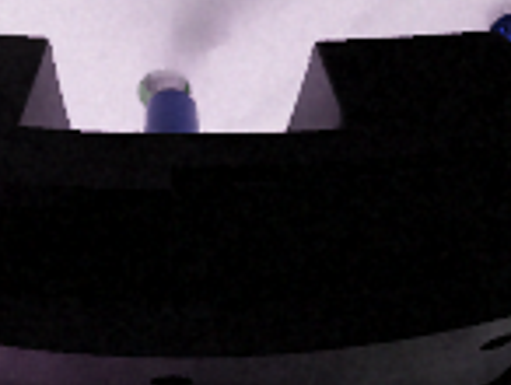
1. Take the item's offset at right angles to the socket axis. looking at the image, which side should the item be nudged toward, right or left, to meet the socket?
left
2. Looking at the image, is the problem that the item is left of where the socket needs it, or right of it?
It's right of it.
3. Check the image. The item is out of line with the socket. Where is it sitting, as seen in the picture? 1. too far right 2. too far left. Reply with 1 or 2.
1
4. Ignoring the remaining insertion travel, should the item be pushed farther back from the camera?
Yes.
